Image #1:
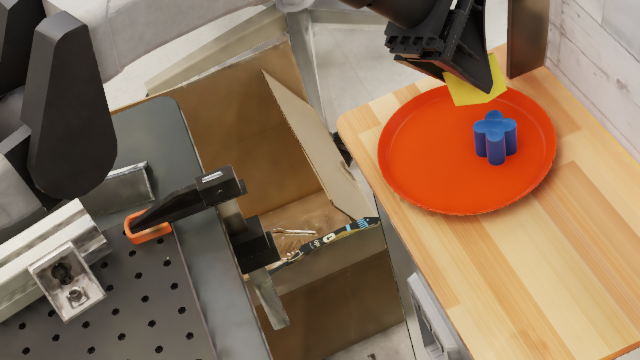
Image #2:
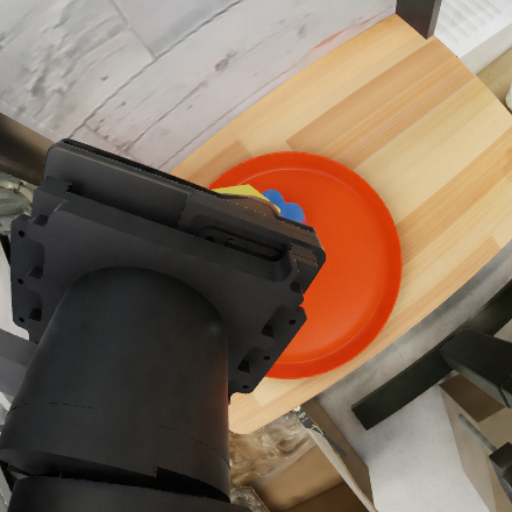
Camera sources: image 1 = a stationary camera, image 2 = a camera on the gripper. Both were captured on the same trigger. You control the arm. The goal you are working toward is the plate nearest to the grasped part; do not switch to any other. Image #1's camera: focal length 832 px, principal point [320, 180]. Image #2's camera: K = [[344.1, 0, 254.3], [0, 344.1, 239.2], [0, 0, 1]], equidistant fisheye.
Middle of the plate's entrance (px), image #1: [464, 143]
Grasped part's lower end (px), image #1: [481, 98]
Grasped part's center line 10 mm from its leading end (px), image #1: [477, 89]
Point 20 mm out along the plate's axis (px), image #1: [463, 130]
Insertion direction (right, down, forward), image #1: [0.21, 0.63, 0.75]
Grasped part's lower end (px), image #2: [260, 225]
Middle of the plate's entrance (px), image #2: [284, 263]
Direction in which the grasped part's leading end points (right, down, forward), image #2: [0.52, -0.21, 0.83]
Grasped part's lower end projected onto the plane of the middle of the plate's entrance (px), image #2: [276, 238]
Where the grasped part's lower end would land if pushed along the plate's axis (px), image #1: [484, 139]
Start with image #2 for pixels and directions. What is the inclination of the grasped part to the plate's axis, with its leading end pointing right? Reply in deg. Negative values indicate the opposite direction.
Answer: 19.7
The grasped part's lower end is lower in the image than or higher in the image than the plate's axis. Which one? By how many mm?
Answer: 20.3 mm higher
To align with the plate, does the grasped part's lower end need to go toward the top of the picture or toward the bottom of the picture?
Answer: Down
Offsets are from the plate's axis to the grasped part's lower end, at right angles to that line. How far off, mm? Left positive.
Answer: 6.5 mm
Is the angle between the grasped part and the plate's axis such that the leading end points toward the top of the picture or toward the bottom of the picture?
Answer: Up
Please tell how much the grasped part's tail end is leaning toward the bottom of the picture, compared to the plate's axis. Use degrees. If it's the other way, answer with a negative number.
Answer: 18.2
